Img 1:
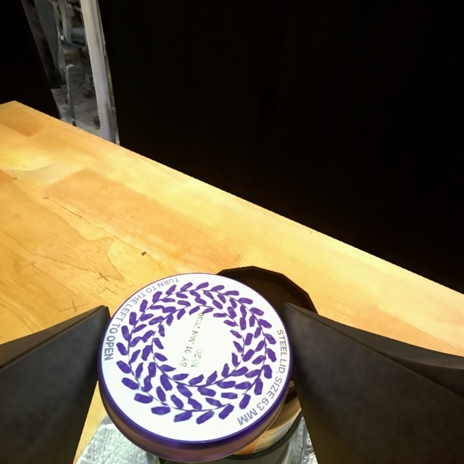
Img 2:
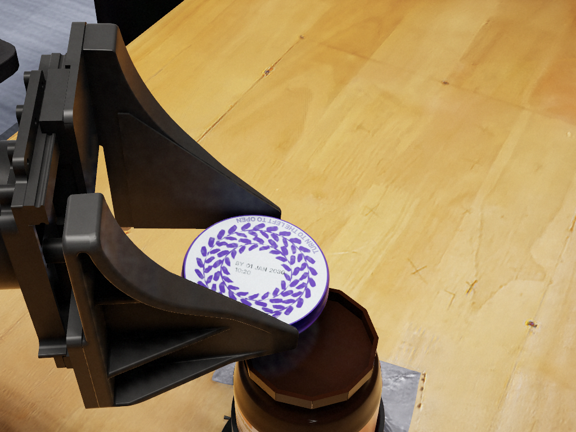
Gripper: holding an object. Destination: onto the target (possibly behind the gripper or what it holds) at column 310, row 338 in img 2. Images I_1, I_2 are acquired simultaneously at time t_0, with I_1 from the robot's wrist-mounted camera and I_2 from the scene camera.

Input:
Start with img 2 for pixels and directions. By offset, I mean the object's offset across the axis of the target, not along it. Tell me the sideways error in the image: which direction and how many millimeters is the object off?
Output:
Left, 24.2 mm

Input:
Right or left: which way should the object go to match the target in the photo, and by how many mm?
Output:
Right, 24.2 mm

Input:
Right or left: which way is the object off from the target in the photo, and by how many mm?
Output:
Left, 24.2 mm

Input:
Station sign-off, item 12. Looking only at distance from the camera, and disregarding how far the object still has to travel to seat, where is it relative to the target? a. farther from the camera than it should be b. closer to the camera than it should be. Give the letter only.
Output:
a

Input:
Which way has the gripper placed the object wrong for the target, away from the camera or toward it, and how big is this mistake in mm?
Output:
Away from the camera, 23.0 mm.

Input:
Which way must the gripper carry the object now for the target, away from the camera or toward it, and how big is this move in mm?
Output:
Toward the camera, 23.0 mm.

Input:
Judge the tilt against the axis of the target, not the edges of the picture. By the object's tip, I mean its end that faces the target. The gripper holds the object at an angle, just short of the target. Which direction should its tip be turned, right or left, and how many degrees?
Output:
Right, 6 degrees
